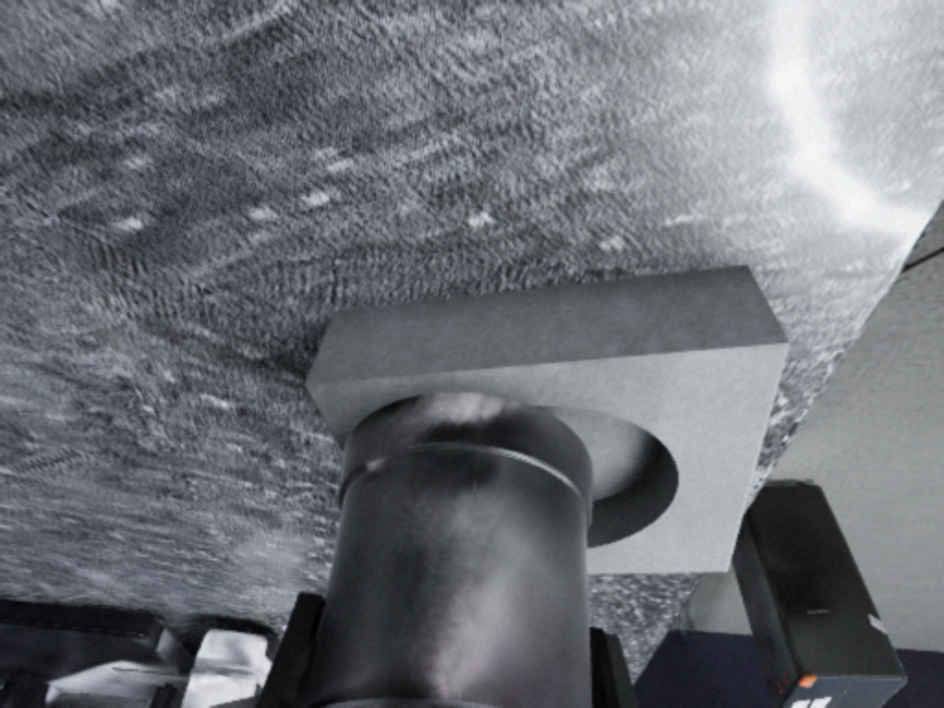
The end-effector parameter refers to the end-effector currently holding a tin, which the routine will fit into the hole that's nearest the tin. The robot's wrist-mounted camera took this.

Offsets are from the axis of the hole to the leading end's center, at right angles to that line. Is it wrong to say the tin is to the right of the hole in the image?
Yes

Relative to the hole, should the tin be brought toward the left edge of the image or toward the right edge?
It should be brought toward the right edge.

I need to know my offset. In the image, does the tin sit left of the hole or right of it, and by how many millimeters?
Left of it, 24.3 mm

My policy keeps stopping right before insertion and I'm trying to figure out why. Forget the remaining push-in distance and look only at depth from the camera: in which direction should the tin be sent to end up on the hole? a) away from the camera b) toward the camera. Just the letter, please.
a

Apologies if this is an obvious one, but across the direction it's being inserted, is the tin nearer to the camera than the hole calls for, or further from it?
nearer
